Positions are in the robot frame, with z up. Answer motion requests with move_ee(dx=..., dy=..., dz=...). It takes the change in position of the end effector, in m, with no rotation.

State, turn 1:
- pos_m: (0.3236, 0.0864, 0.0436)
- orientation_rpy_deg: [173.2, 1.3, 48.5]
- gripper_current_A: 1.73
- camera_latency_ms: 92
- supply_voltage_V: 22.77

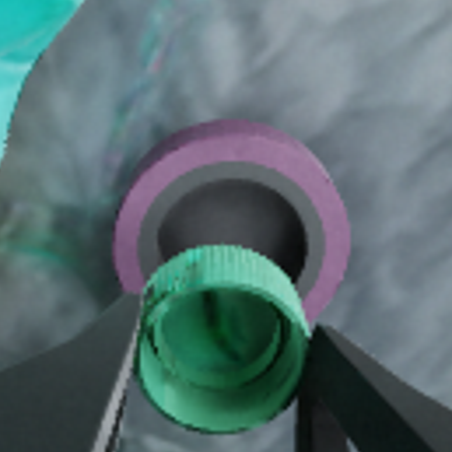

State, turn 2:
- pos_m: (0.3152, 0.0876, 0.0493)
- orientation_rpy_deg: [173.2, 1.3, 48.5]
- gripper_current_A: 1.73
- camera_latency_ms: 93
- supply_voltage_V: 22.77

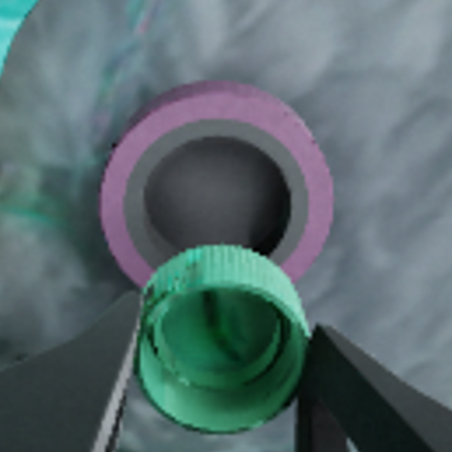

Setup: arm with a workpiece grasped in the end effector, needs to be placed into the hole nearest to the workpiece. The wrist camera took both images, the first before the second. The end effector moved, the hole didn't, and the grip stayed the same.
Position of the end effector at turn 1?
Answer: (0.3236, 0.0864, 0.0436)

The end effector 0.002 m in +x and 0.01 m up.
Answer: move_ee(dx=0.0020, dy=0.0000, dz=0.0100)

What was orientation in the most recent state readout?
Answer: [173.2, 1.3, 48.5]
